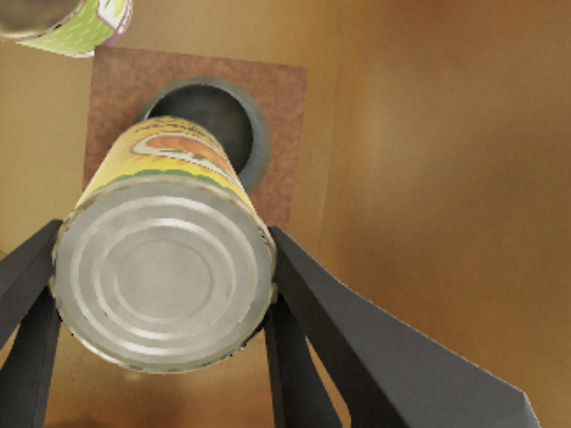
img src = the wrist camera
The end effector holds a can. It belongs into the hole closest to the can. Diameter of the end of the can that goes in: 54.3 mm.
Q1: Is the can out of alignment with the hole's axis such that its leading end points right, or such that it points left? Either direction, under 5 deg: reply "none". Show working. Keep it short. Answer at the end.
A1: Leading end at (167, 179)
50 mm back along its center line: (165, 224)
If it were straight, that would be at (162, 214)
The difference has a component of 3.3 px right
At about 3.22 px/mm, that's 3.3 / 3.22 = 1.0 mm
Its back end leans asin(1.0 / 50) = 1° that way, so its leading end points left
So: none

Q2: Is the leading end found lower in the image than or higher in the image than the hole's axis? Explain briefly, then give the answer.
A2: Leading end at (167, 179), hole at (201, 147)
Gap along the axis ≈ 7.7 mm
Pushed straight in, it lands at (167, 175)
Its miss has a component of 27.4 px toward the bottom of the picture
Scale that way ≈ 2.23 px/mm
Offset = 27.4 / 2.23 = 12.3 mm
So: lower

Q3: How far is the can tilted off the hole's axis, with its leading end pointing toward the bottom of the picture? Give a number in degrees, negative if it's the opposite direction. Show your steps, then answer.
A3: Leading end at (167, 179)
50 mm back along its center line: (165, 224)
If it were straight, that would be at (162, 214)
The difference has a component of 10.9 px toward the bottom of the picture
At about 3.02 px/mm, that's 10.9 / 3.02 = 3.6 mm
Its back end leans asin(3.6 / 50) = 4° that way, so its leading end points toward the top of the picture
So: -4

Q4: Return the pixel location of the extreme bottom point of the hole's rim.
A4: (200, 209)

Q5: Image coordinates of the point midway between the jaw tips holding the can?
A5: (164, 242)

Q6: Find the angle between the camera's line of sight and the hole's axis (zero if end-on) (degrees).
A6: 9

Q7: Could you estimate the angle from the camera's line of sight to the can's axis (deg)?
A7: 17

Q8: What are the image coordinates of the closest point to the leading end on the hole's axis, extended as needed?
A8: (201, 150)
